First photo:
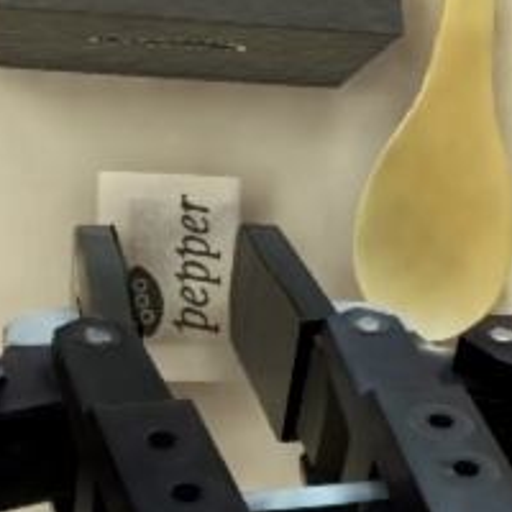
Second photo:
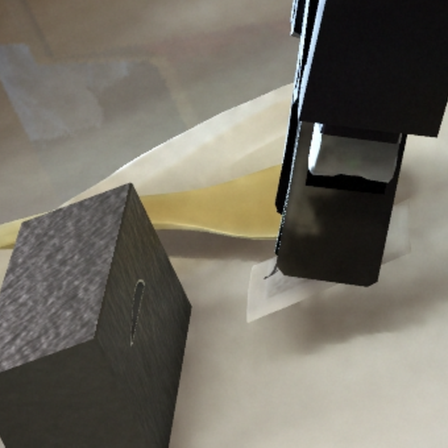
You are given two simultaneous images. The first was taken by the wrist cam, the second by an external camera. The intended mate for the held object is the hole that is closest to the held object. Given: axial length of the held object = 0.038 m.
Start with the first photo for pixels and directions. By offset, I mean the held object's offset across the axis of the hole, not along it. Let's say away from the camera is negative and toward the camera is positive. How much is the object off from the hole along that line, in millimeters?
-6 mm

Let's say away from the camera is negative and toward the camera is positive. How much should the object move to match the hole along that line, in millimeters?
+6 mm

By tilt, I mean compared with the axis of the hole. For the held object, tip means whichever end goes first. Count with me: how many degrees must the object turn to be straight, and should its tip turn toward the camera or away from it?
4 degrees, toward the camera.

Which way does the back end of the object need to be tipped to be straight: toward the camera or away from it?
The back end needs to be tipped away from the camera.

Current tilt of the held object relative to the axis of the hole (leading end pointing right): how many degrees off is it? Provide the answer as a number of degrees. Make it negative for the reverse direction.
-1
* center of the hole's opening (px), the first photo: (169, 42)
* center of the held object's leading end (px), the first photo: (170, 174)
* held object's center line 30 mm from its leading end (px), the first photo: (168, 336)
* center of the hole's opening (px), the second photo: (135, 308)
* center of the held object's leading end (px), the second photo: (249, 292)
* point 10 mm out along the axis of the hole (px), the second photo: (178, 292)
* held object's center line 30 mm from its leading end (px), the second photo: (375, 236)
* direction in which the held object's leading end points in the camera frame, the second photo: [-0.90, 0.39, 0.19]
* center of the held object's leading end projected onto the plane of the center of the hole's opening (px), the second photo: (147, 328)
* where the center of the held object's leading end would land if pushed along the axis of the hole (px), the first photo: (171, 53)
